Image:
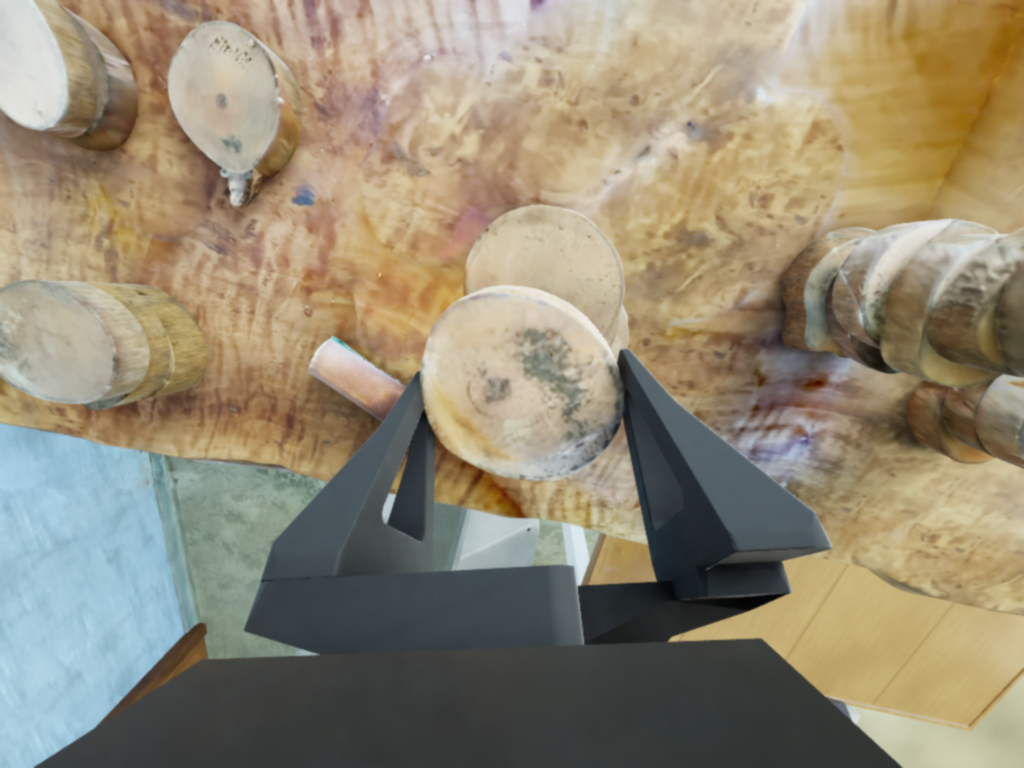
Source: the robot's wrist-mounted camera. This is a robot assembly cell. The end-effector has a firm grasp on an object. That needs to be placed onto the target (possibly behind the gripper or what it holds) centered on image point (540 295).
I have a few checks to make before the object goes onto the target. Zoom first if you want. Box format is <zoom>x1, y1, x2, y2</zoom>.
<zoom>290, 100, 740, 550</zoom>
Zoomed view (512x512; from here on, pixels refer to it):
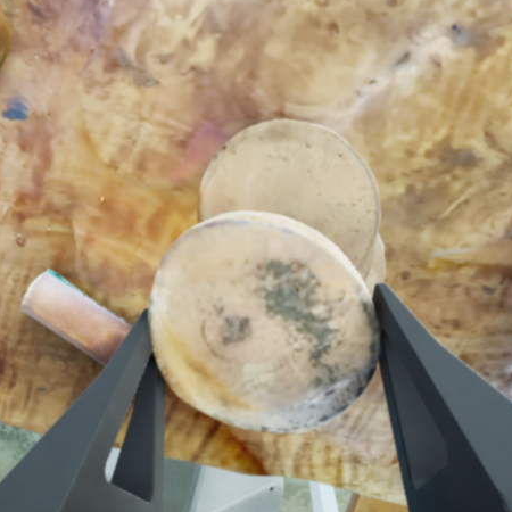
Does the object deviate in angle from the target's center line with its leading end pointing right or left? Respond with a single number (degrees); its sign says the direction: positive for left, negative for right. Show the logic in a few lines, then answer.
Leading end at x=269, y=311
10 mm back along its center line: x=269, y=320
If it were straight, that would be at x=269, y=319
The difference has a component of 0.4 px right
At about 2.87 px/mm, that's 0.4 / 2.87 = 0.1 mm
Its rear end leans asin(0.1 / 10) = 1° that way, so its leading end points left
Answer: 1
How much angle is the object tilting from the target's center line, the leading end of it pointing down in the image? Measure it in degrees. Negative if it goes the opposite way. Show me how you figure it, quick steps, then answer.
Leading end at x=269, y=311
10 mm back along its center line: x=269, y=320
If it were straight, that would be at x=269, y=319
The difference has a component of 1.4 px down in the image
At about 2.74 px/mm, that's 1.4 / 2.74 = 0.5 mm
Its rear end leans asin(0.5 / 10) = 3° that way, so its leading end points up in the image
Answer: -3
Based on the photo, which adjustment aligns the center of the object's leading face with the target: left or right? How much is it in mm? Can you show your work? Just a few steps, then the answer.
Leading end at x=269, y=311, target at x=285, y=222
Gap along the axis ≈ 18.3 mm
Pushed straight on, it lands at x=269, y=299
Its miss has a component of 14.5 px left
Scale that way ≈ 2.48 px/mm
Offset = 14.5 / 2.48 = 5.8 mm
Answer: right, 5.8 mm
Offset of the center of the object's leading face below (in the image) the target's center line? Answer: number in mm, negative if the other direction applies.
31.5
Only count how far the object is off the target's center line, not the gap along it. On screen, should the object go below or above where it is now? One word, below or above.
above
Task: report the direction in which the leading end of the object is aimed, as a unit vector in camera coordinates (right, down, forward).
[0.03, -0.35, 0.94]
